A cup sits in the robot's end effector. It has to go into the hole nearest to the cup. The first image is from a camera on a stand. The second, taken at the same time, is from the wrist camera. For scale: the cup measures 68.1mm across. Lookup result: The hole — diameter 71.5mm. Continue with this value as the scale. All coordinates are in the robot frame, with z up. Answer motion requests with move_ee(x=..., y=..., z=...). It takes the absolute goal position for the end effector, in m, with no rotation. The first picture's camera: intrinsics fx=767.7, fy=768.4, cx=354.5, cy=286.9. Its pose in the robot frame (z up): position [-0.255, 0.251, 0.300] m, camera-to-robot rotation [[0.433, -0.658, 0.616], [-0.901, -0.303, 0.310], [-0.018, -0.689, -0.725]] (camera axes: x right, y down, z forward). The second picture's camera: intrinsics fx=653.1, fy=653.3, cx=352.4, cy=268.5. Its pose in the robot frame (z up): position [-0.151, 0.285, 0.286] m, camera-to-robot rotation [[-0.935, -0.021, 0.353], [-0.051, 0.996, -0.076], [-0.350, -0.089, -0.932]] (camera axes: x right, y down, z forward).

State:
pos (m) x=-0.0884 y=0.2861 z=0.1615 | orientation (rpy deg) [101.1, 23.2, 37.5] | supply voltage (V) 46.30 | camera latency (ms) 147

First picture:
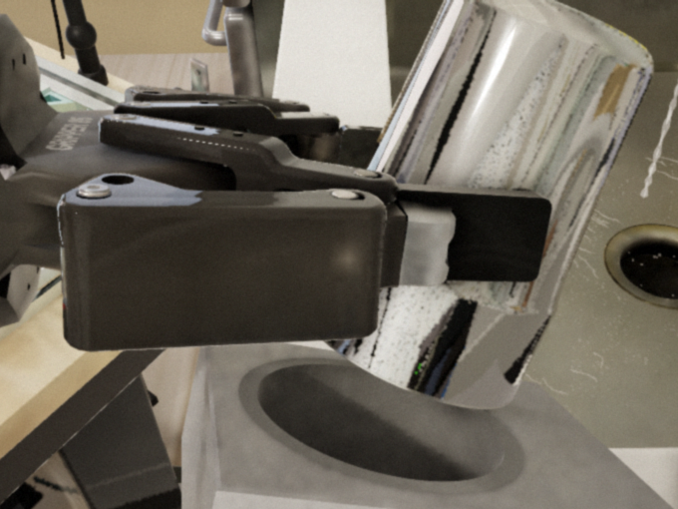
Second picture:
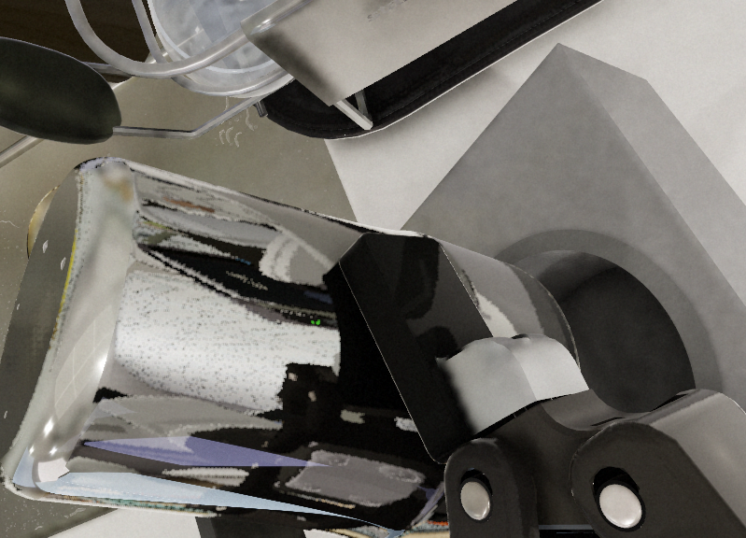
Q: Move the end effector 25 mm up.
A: move_ee(x=-0.0884, y=0.2861, z=0.1865)

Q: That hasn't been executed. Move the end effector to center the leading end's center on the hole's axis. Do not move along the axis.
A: move_ee(x=-0.0979, y=0.2850, z=0.1683)

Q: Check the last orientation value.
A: [101.1, 23.2, 37.5]
